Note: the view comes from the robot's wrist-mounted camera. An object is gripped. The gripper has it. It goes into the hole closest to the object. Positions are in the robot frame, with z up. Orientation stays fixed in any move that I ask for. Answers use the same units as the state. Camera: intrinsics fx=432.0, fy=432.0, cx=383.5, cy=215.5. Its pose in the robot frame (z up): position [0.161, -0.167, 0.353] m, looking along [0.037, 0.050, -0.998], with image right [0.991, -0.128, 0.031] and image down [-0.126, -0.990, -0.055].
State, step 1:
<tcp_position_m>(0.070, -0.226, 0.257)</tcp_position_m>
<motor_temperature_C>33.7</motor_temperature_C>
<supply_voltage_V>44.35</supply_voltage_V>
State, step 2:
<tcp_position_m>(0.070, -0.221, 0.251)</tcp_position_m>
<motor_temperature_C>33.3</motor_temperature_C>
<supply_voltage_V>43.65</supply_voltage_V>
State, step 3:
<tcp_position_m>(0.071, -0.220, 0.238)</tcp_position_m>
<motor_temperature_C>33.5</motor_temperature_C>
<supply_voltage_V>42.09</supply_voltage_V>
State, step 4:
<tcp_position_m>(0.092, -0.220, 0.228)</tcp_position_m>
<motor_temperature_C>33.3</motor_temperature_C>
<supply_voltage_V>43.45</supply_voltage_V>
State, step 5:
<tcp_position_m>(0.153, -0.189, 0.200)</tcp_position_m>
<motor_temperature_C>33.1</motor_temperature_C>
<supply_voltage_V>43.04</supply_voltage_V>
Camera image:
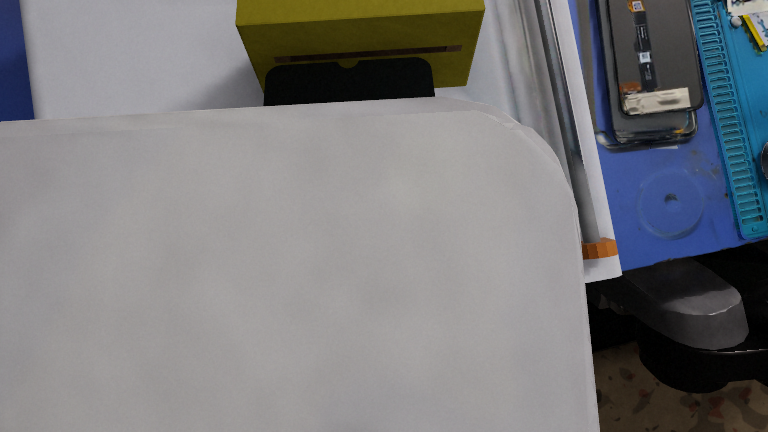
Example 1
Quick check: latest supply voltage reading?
43.04 V

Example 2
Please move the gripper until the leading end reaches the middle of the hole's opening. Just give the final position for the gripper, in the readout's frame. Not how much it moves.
(0.163, -0.181, 0.187)

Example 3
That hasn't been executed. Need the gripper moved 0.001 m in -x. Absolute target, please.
(0.152, -0.189, 0.200)
